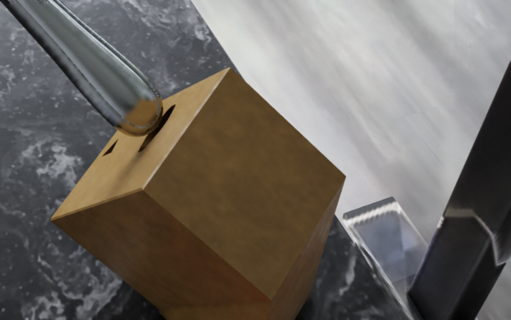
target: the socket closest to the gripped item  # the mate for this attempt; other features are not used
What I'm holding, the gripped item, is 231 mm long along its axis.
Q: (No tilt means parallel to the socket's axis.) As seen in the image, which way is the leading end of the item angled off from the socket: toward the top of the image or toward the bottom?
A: bottom

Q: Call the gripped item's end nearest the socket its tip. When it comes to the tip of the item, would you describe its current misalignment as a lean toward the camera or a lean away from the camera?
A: Away

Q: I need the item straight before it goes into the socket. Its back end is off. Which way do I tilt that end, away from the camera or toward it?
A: Away from the camera.

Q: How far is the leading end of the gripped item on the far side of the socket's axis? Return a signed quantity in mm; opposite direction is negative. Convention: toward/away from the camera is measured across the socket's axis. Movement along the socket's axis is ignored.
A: 0

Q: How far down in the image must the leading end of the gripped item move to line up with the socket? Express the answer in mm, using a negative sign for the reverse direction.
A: 0

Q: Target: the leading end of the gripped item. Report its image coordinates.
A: [155, 127]

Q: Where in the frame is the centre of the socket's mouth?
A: [157, 128]

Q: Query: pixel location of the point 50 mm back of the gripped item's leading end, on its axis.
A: [52, 24]

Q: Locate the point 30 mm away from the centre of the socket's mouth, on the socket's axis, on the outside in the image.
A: [92, 70]

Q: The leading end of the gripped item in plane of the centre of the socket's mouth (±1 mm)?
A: Yes

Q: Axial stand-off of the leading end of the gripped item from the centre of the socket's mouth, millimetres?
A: 1 mm

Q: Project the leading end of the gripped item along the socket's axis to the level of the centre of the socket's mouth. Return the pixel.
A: [157, 128]
